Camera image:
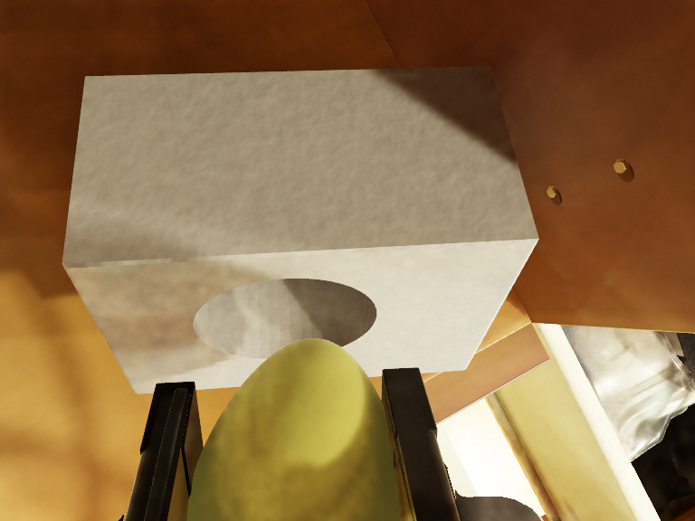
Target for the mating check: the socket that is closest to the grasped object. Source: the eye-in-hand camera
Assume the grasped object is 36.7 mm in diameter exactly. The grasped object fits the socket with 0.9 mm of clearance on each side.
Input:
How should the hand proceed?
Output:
Tilt the grasped object's back end 11.1° right and 3.4° farther from the camera, pivoting on its leading end. Shift the grasped object 6.2 mm left and 8.2 mm farther from the camera. Then guide it straight in.

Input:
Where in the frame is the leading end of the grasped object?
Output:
[318, 343]

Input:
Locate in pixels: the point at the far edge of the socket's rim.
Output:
[290, 358]

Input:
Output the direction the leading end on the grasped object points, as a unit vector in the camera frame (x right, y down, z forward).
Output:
[0.09, -0.82, 0.56]

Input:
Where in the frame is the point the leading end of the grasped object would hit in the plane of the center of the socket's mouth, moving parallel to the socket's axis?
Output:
[315, 303]

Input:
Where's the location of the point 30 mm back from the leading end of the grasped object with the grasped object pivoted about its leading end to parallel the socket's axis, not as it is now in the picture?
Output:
[332, 501]
